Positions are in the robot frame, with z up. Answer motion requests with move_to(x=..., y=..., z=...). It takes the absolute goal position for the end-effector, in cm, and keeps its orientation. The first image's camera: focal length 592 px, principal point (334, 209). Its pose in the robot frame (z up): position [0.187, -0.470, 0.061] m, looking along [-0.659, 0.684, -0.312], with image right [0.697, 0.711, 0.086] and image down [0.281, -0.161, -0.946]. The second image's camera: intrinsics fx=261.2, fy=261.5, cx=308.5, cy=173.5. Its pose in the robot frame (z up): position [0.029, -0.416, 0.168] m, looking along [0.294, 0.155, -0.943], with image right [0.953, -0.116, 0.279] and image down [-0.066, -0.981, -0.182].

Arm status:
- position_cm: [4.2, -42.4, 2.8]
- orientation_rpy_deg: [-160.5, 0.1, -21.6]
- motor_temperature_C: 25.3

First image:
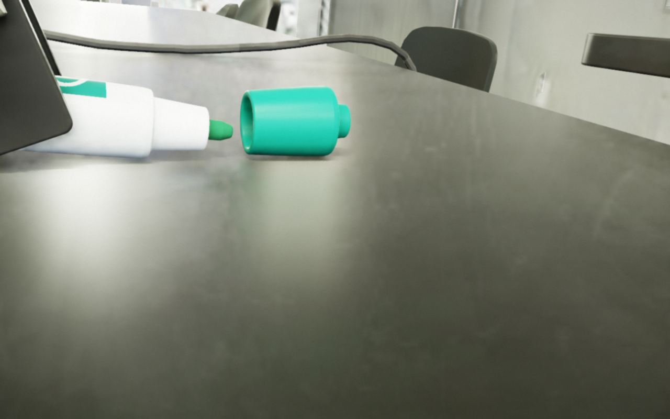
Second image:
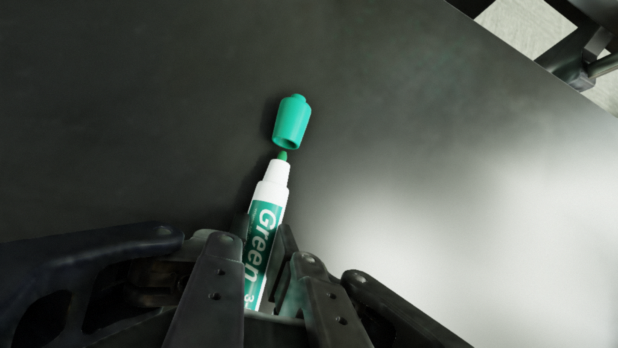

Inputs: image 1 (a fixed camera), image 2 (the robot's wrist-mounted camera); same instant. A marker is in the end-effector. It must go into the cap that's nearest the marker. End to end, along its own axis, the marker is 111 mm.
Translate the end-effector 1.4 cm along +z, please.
move_to(x=4.2, y=-42.4, z=4.2)
